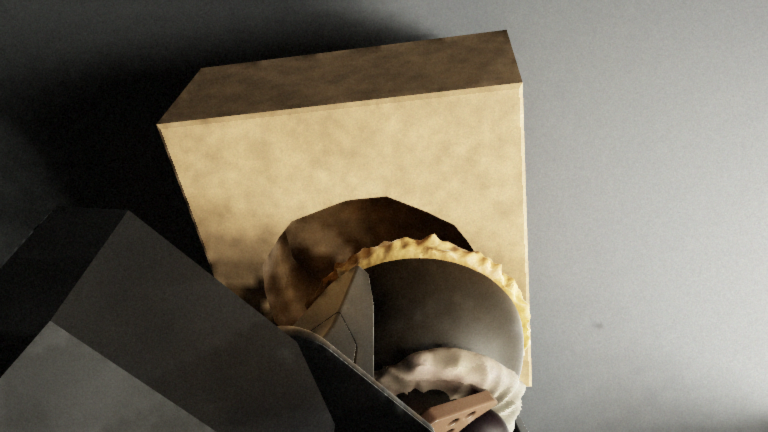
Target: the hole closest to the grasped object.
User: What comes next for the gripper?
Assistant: Tilt the grasped object's rear end 2° to the left, pivoting on its leading end. Move the grasped object 1.34 cm to the left and 0.56 cm nearer to the camera. Then slide it straight in.
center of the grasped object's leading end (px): (417, 323)
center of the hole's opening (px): (373, 292)
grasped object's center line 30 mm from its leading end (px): (420, 404)
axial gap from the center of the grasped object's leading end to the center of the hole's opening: 0.58 cm
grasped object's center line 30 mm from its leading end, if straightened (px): (415, 406)
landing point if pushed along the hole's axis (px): (418, 309)
